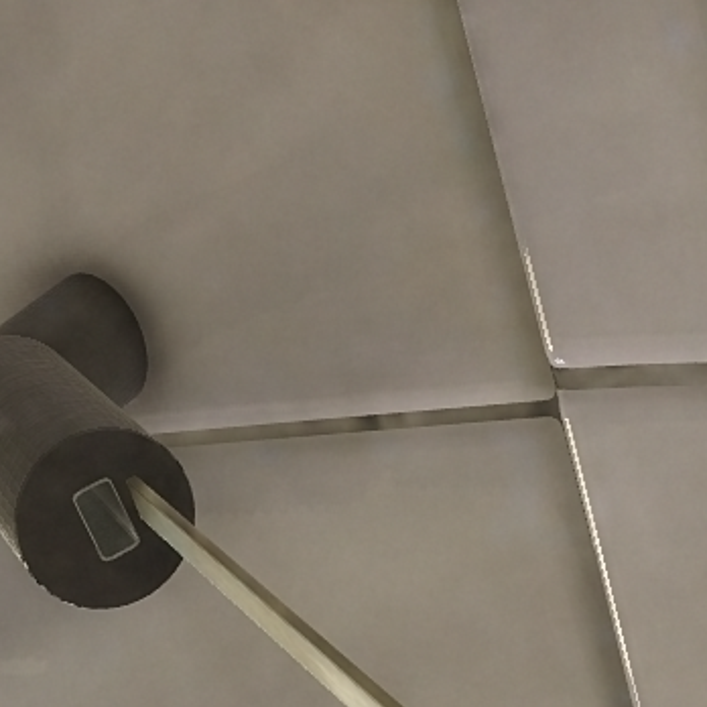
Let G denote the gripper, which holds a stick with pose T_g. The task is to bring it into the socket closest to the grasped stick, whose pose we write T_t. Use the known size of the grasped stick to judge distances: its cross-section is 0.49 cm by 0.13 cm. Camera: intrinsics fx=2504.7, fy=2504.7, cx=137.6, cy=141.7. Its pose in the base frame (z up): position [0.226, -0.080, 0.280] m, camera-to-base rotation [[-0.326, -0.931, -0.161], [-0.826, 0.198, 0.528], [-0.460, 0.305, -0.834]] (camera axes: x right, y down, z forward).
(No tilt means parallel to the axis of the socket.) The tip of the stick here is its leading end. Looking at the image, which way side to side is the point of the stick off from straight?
Left

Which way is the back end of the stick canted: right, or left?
It's canted right.

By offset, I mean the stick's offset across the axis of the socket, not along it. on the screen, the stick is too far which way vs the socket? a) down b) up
b

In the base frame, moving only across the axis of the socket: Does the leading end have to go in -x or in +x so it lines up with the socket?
-x

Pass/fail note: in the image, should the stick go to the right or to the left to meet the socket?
To the left

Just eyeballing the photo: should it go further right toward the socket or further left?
It should go further left.

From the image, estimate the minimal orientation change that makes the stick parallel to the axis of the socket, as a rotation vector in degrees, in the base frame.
[-3, 2, 2]

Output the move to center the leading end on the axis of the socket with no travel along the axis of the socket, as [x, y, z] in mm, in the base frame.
[-1.4, 2.9, 2.7]

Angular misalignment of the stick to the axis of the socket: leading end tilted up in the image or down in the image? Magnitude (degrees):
up, 2°

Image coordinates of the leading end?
[138, 497]

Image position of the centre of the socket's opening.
[106, 519]

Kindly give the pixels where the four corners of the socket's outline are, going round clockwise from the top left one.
[73, 497], [108, 479], [138, 541], [104, 560]

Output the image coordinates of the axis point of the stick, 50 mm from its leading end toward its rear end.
[301, 642]

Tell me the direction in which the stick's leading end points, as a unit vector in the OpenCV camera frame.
[-0.29, -0.12, 0.95]

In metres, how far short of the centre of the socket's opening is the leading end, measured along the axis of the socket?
0.0017 m

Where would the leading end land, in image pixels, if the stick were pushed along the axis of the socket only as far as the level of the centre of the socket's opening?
[135, 493]

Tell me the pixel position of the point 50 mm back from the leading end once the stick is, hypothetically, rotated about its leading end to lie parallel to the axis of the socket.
[267, 626]

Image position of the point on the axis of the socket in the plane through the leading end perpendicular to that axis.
[109, 523]
